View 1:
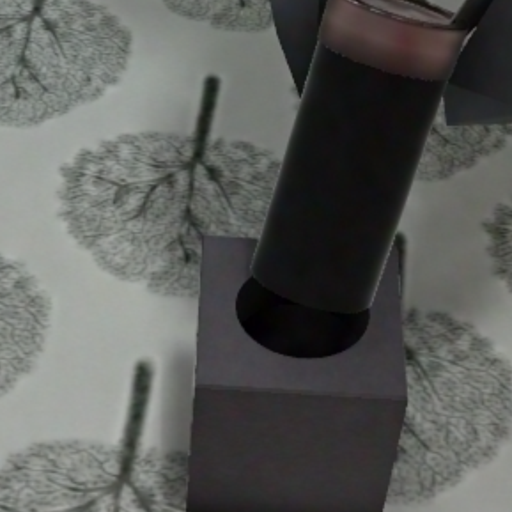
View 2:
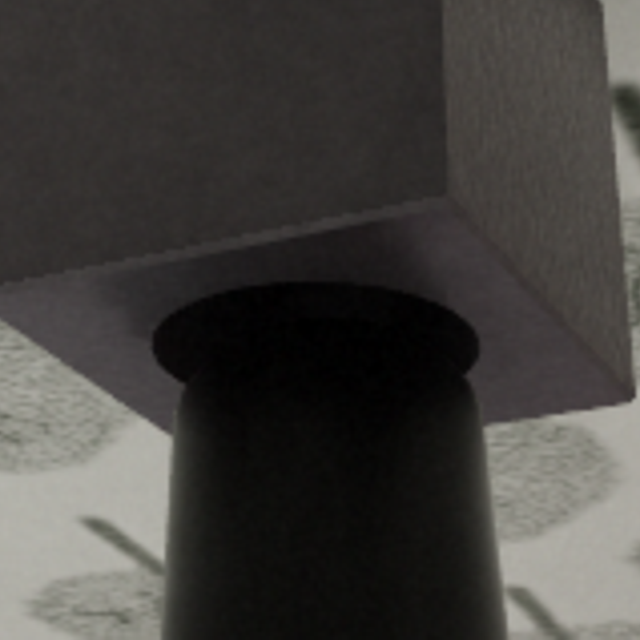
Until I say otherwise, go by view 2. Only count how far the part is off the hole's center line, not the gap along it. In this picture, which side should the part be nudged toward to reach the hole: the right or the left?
It should be nudged toward the left.
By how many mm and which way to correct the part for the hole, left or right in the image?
0.8 mm left
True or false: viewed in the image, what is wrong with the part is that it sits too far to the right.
True
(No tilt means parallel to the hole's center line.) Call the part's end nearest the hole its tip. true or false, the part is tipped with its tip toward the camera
false
